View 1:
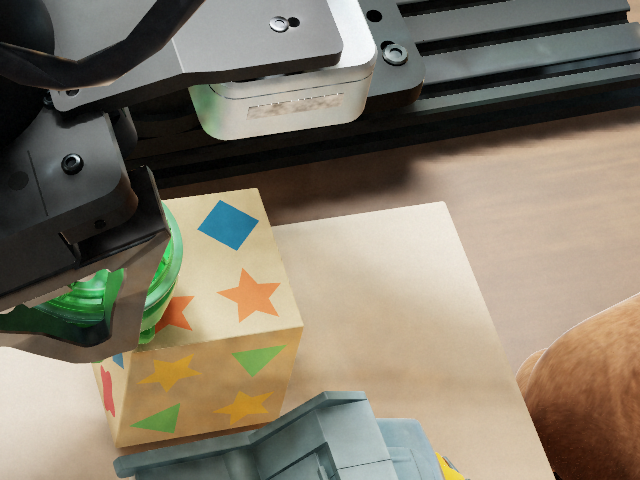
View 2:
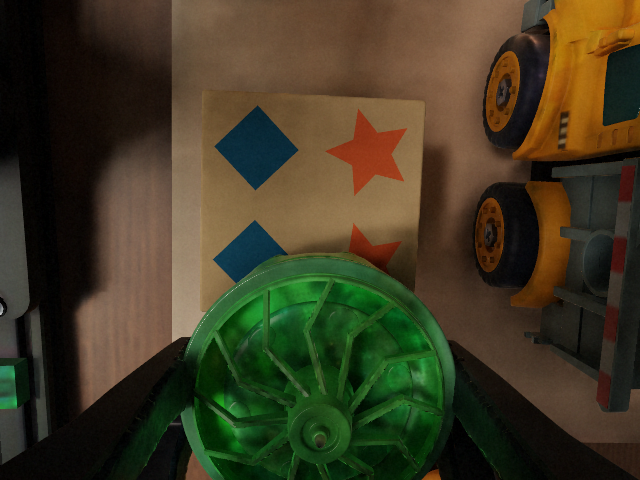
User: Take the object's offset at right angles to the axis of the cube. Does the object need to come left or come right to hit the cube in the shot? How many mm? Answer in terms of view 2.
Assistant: Left, 1.3 mm

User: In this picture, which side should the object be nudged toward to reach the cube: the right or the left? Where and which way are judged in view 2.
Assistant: It should be nudged toward the left.

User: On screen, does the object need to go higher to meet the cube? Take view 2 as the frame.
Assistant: Yes

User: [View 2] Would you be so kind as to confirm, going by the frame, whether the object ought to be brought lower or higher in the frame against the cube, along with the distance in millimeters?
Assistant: Higher, 33.4 mm

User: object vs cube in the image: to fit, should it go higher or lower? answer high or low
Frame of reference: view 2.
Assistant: high
